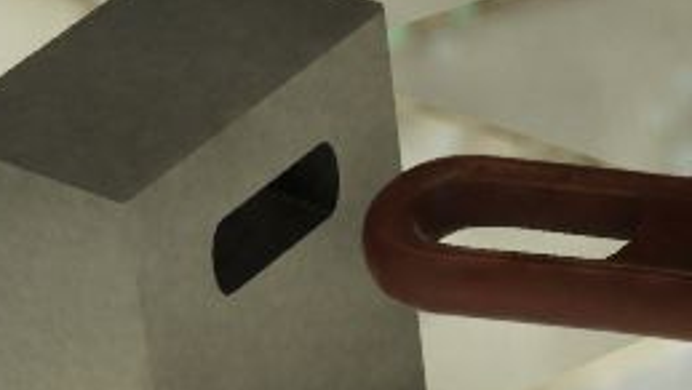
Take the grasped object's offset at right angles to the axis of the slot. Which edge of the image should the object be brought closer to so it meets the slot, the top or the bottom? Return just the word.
bottom
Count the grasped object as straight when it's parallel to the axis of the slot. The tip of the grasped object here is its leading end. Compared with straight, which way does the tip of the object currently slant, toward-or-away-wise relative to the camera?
Toward the camera
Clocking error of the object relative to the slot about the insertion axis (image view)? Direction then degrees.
CCW 5 deg
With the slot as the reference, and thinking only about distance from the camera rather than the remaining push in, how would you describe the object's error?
Closer to the camera than the target
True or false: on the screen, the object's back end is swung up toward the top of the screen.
True
